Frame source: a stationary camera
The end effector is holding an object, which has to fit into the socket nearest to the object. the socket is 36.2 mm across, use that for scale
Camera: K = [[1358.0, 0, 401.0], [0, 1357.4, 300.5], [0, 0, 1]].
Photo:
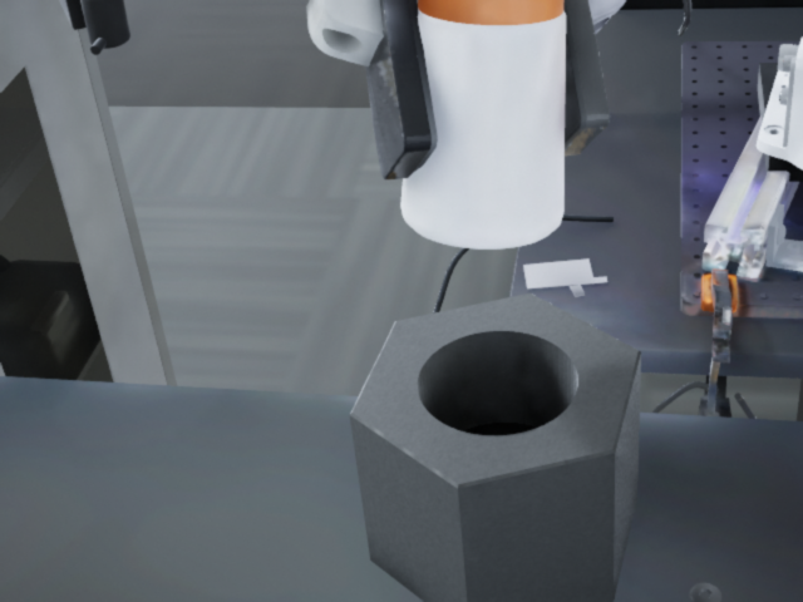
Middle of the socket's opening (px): x=497, y=380
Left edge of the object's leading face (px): x=404, y=221
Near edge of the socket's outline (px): x=500, y=435
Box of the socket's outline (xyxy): [417, 331, 577, 435]
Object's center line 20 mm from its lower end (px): x=485, y=133
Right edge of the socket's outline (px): x=578, y=376
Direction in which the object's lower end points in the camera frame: [-0.01, 0.90, 0.43]
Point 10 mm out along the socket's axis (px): x=495, y=346
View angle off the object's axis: 68°
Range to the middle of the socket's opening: 30.8 cm
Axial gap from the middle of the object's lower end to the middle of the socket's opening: 37.4 mm
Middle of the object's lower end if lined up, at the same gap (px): x=489, y=244
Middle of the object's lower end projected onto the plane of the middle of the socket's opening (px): x=489, y=357

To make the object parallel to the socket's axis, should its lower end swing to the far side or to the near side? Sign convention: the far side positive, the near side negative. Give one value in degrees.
12

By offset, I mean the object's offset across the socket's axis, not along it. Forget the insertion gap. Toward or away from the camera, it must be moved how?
Toward the camera

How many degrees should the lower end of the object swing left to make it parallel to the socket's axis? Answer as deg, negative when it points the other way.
-5

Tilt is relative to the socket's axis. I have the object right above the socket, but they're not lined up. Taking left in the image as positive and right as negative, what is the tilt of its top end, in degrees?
-5°
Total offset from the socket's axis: 8.5 mm
